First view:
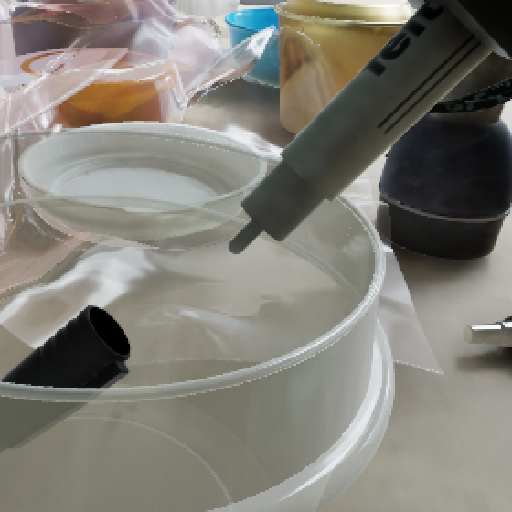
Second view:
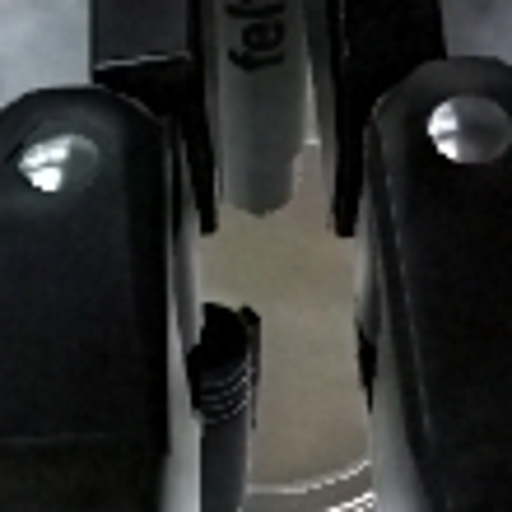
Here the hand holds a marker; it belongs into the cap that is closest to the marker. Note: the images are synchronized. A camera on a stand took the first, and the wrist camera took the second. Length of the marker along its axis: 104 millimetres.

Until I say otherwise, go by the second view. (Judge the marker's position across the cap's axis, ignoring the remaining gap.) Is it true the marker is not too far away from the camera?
Yes
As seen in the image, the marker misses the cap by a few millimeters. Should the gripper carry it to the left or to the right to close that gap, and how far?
To the left, 8 mm
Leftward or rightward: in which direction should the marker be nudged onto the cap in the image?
Leftward
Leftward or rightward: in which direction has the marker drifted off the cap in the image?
Rightward
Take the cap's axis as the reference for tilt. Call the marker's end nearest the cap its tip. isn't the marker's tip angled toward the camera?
no
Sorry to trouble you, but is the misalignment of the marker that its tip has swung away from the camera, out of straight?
Yes
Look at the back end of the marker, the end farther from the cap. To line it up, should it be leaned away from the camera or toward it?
Away
